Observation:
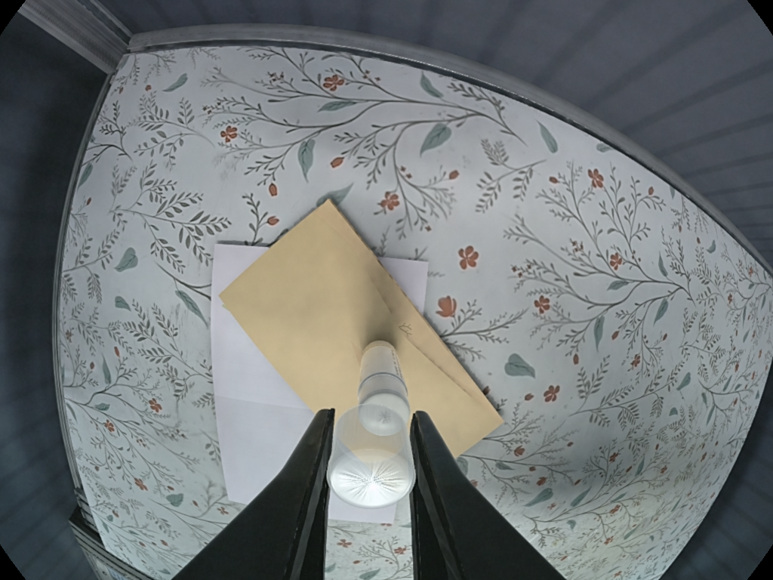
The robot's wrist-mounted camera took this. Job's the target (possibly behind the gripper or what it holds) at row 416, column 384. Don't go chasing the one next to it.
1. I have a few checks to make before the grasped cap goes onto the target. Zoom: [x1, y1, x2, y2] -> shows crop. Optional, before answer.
[280, 350, 480, 550]
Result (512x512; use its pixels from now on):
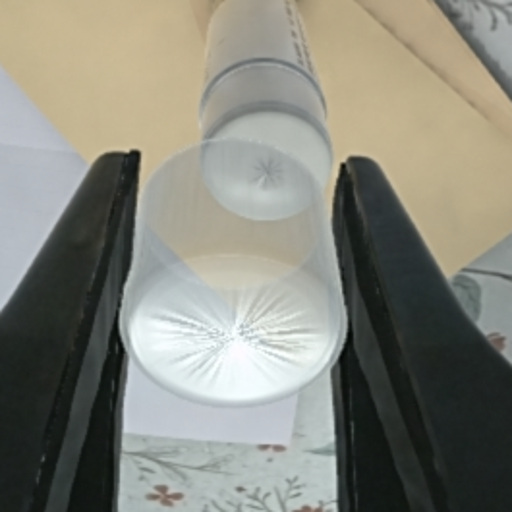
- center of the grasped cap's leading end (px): (232, 218)
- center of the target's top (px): (267, 171)
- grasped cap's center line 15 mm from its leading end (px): (233, 283)
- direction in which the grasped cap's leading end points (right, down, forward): [-0.04, -0.12, 0.99]
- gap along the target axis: 27 mm
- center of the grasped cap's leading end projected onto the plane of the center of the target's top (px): (233, 136)
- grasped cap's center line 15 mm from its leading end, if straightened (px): (232, 279)
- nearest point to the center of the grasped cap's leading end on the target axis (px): (275, 258)
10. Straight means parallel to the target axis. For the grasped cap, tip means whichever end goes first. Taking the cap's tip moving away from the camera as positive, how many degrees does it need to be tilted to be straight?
2°
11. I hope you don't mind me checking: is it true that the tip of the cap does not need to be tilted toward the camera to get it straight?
Yes
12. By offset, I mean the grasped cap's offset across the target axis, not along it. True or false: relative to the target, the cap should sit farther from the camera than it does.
True
